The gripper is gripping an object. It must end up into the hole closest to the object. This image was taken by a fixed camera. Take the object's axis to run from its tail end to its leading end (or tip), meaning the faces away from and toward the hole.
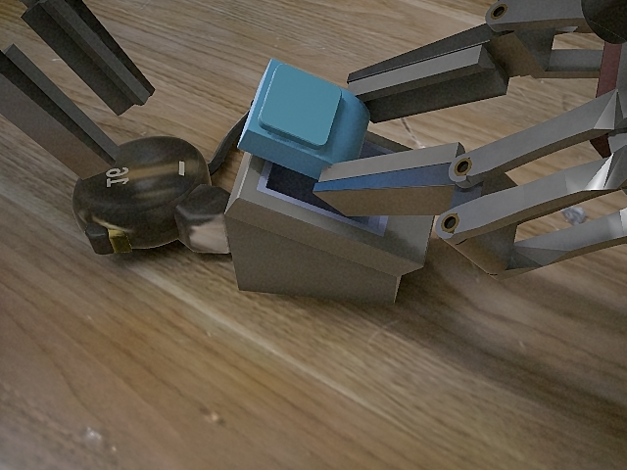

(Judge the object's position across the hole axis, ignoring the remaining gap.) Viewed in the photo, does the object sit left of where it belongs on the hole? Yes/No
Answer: Yes

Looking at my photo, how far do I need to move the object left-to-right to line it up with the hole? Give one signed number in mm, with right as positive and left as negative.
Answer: +14.3 mm

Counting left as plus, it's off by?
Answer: 14.3 mm

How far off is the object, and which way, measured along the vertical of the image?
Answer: 11.8 mm toward the top

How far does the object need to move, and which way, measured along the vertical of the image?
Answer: 11.8 mm toward the bottom

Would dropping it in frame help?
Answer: Yes
